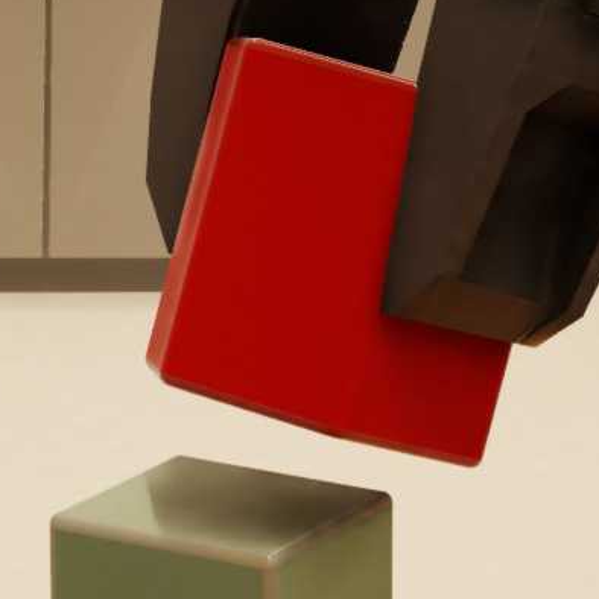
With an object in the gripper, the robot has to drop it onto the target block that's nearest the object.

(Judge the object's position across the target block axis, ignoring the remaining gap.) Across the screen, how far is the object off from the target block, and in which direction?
9.1 mm to the right
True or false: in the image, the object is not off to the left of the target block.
True
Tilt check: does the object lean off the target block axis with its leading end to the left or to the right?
left
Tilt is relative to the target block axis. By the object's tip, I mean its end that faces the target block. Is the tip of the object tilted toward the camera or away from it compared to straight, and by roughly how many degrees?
Toward the camera, 12°
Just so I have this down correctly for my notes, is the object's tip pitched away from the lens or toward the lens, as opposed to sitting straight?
Toward
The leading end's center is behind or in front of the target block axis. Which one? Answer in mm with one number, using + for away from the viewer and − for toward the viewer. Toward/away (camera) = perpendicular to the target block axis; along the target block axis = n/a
-0.8
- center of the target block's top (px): (224, 499)
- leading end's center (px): (306, 417)
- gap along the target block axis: 10.3 mm
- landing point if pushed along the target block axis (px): (303, 504)
